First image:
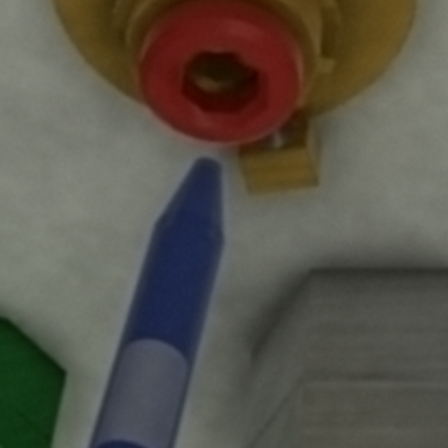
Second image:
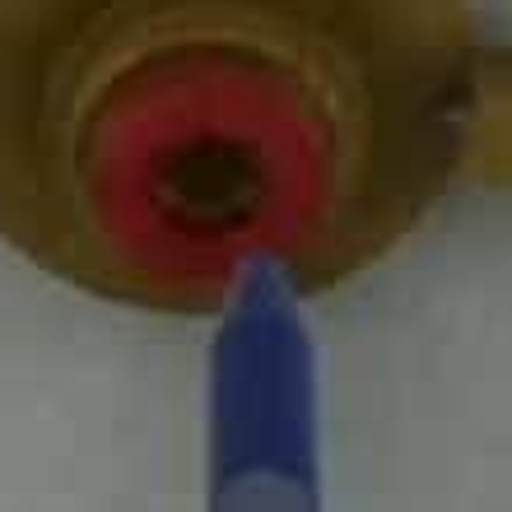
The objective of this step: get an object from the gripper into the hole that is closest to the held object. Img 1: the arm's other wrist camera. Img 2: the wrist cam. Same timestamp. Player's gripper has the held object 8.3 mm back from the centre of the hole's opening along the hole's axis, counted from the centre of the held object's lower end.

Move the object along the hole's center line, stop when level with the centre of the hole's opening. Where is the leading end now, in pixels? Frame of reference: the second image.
(256, 215)

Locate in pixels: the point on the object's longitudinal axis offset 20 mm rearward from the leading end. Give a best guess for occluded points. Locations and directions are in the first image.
(171, 302)

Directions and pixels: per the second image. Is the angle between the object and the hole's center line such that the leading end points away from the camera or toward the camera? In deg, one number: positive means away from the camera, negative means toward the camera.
-5

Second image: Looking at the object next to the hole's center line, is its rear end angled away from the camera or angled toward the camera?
Away

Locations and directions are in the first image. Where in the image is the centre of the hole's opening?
(218, 89)

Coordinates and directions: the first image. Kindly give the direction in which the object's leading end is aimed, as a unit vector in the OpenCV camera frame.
[0.22, -0.60, 0.77]

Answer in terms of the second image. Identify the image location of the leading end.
(259, 269)

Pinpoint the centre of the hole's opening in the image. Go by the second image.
(207, 195)

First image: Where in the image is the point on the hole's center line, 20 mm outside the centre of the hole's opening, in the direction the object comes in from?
(200, 214)

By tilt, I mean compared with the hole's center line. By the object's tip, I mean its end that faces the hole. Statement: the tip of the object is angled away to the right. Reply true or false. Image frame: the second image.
true

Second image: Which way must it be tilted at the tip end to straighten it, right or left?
left

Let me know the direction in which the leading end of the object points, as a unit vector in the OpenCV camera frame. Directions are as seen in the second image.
[0.06, -0.51, 0.86]

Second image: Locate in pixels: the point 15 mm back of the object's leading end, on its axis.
(261, 391)

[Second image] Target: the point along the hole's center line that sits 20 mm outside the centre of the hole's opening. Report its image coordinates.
(212, 330)

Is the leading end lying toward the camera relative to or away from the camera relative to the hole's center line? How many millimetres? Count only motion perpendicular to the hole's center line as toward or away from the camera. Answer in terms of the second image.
2 mm away

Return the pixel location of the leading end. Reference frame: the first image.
(207, 167)

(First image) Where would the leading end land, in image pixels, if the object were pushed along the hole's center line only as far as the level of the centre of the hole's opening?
(214, 118)

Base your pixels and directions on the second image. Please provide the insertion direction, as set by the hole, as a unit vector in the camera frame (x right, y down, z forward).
[0.04, -0.44, 0.90]

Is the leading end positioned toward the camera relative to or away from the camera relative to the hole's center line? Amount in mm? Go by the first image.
4 mm away

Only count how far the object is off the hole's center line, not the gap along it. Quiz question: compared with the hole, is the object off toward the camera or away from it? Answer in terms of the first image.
Away from it
